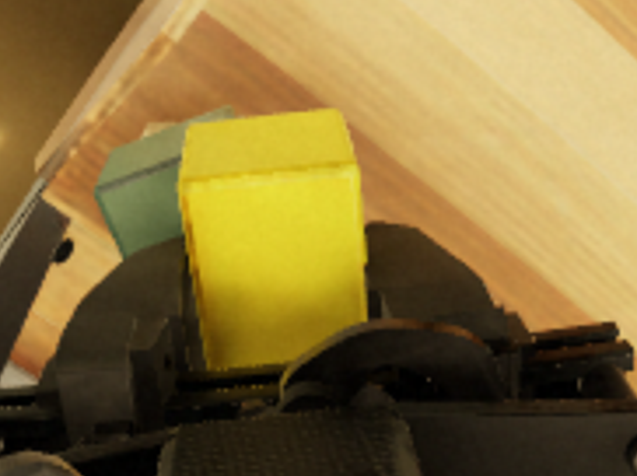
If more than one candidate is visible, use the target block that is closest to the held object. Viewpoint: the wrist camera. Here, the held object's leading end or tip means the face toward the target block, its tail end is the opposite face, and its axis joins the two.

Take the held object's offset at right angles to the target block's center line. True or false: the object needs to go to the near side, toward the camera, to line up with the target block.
True
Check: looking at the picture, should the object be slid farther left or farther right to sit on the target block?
Farther left
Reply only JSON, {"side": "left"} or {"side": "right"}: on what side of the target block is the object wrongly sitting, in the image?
{"side": "right"}
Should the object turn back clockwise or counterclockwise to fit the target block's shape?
counterclockwise
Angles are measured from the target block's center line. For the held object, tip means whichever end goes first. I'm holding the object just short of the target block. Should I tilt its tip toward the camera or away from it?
Away from the camera.
